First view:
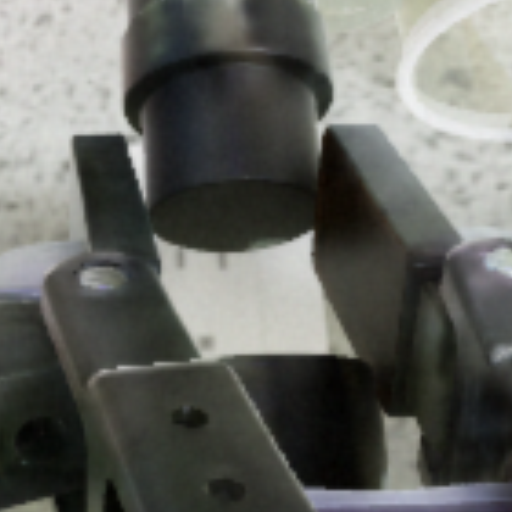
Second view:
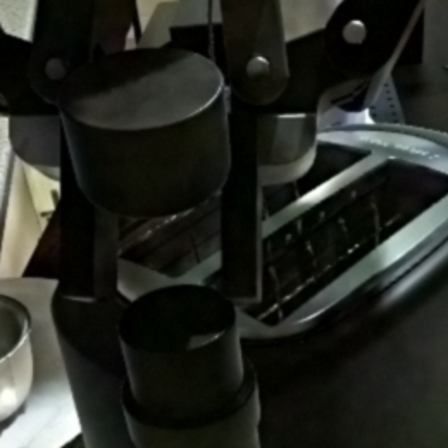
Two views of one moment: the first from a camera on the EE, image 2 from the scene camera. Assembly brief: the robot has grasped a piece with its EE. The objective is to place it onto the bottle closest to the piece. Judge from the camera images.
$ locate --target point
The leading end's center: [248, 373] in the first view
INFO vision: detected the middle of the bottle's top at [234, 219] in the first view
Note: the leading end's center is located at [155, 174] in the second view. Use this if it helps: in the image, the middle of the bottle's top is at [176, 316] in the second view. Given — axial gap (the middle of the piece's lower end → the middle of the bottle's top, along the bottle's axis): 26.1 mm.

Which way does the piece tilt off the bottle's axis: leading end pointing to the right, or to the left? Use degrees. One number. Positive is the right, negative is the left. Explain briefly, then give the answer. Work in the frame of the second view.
Leading end at [155, 174]
10 mm back along its center line: [148, 129]
If it were straight, that would be at [146, 125]
The difference has a component of 0.4 px to the right
At about 5.3 px/mm, that's 0.4 / 5.3 = 0.1 mm
Its back end leans asin(0.1 / 10) = 1° that way, so its leading end points to the left
=> -1
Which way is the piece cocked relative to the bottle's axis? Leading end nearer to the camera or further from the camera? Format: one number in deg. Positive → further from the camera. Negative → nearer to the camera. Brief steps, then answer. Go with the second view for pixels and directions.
Leading end at [155, 174]
10 mm back along its center line: [148, 129]
If it were straight, that would be at [146, 125]
The difference has a component of 3.2 px nearer to the camera
At about 2.01 px/mm, that's 3.2 / 2.01 = 1.6 mm
Its back end leans asin(1.6 / 10) = 9° that way, so its leading end points further from the camera
=> 9
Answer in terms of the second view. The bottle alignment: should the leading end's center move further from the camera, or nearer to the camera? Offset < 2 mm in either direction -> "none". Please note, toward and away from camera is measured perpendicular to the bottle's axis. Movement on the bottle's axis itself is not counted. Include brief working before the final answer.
The second view: leading end at [155, 174], bottle at [176, 316]
The first view: leading end at [248, 373], bottle at [234, 219]
Let g be the gap along the axis, d the offset away from the second view's camera, and s the offset to the right in the second view
s ≈ 0.9 mm
In the second view it looks 28.3 mm out along the axis: 0.82 g + 0.57 d = 28.3
In the first view it looks 18.7 mm out along the axis: 0.91 g - 0.41 d - 0.02 s = 18.7
Solving: g = 26.1 mm, d = 12.2 mm
=> Nearer
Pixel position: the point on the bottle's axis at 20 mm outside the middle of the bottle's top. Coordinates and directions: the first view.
[244, 357]
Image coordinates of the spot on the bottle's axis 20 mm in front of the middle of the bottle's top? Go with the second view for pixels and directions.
[160, 231]
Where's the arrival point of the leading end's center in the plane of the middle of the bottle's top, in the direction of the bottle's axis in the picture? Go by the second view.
[174, 284]
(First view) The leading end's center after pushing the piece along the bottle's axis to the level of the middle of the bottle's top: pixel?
[234, 181]
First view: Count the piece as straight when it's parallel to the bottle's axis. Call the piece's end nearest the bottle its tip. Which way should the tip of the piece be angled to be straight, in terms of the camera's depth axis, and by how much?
Away from the camera, 9°
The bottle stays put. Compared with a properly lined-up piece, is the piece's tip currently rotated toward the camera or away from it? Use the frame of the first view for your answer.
The tip is rotated 9° toward the camera.
